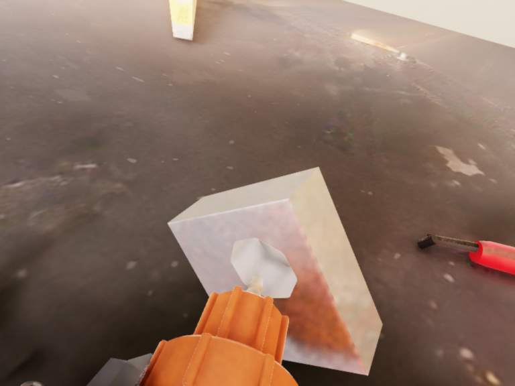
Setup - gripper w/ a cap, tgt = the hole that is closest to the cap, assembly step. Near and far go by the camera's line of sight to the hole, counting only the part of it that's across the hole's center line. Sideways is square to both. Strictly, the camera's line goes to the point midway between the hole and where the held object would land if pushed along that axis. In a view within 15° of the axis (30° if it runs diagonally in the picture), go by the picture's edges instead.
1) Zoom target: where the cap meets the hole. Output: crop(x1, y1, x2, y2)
crop(120, 176, 330, 386)
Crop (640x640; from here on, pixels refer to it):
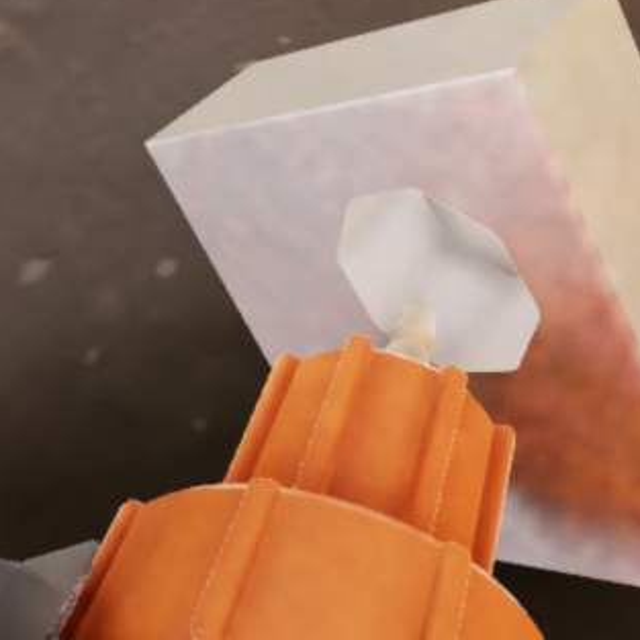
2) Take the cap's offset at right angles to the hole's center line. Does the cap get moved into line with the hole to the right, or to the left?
left
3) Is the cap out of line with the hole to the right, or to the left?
right
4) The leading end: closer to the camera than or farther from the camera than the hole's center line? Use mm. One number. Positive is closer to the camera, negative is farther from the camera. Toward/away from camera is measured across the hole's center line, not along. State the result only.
0.8
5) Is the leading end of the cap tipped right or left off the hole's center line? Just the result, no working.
Left
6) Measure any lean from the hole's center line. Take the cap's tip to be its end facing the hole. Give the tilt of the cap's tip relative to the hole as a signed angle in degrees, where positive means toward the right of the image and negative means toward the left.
-16.7°
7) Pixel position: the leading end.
[420, 314]
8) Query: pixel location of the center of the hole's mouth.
[432, 284]
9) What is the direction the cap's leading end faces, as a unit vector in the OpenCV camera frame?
[0.23, -0.56, 0.79]
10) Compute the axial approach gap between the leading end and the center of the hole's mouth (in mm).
7.5 mm
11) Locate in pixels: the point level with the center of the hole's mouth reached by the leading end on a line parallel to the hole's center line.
[440, 287]
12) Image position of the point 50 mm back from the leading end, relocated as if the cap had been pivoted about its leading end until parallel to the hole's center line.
[239, 546]
